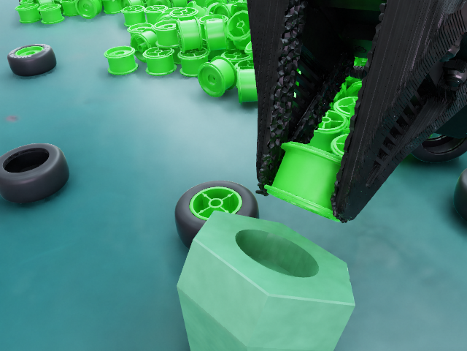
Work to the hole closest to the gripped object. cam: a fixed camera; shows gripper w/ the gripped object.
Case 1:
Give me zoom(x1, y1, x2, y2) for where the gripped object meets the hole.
zoom(170, 100, 350, 280)
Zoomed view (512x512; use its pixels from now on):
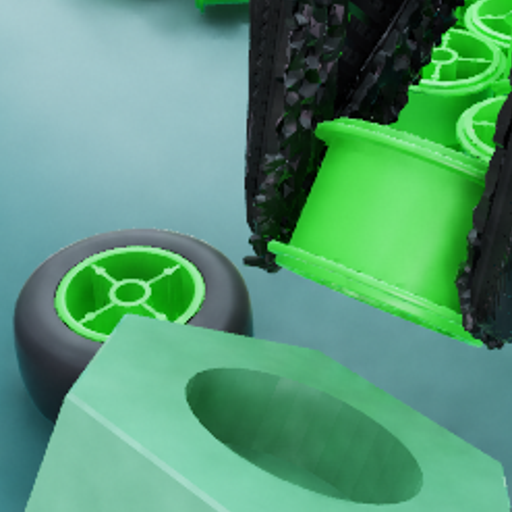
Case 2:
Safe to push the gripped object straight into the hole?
Not yet. Tilt the gripped object's rear end 17.2 degrees toward the camera, pivoting on its leading end. Shift the gripped object 2.4 mm left and 4.4 mm toward the camera. Then guide it straight in.
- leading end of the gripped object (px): (375, 304)
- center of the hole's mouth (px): (304, 431)
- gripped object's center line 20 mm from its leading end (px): (429, 173)
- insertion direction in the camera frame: [-0.33, 0.91, 0.26]
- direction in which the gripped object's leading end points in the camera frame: [-0.38, 0.92, -0.04]
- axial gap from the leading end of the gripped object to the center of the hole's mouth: 19.9 mm
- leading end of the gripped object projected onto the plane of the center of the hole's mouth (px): (324, 427)
